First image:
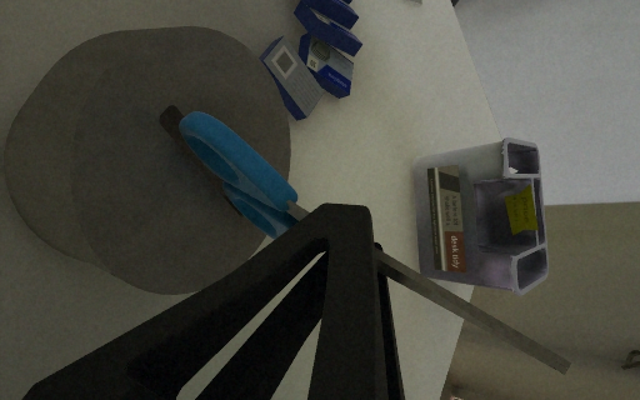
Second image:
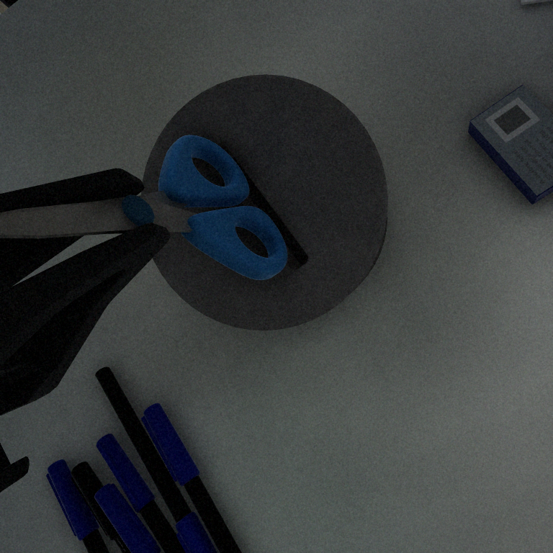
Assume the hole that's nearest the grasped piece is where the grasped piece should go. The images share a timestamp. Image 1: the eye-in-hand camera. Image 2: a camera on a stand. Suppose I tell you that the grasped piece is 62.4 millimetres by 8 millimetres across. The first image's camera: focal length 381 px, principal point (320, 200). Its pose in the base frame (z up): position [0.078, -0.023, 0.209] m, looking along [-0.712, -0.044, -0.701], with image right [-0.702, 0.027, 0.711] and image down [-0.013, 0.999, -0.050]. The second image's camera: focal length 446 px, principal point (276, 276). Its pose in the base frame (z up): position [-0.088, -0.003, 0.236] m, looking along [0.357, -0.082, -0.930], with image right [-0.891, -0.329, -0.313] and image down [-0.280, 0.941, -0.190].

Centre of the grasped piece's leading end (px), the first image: (216, 168)
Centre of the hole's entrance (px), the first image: (212, 168)
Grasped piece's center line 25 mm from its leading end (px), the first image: (249, 187)
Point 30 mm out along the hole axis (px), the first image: (266, 180)
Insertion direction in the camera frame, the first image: [-0.83, -0.19, 0.52]
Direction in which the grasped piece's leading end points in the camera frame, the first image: [-0.67, -0.33, 0.67]
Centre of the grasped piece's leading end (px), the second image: (255, 205)
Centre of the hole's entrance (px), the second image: (257, 206)
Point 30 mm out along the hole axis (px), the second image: (239, 202)
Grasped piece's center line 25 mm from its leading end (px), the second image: (224, 207)
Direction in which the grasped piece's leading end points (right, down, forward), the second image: [0.42, -0.18, 0.89]
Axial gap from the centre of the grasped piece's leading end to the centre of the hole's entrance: 3.1 mm
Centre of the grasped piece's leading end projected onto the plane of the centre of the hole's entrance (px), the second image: (256, 205)
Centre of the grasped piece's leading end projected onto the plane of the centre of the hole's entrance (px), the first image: (211, 167)

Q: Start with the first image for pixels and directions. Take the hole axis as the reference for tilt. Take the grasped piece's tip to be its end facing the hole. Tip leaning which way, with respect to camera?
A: Away from the camera.

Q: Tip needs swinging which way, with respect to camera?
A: Toward the camera.

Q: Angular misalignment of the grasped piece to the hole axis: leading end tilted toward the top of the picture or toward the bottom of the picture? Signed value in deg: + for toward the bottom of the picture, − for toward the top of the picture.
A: -10

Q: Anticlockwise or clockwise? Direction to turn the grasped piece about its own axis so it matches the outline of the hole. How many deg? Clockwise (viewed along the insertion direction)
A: 4° anticlockwise
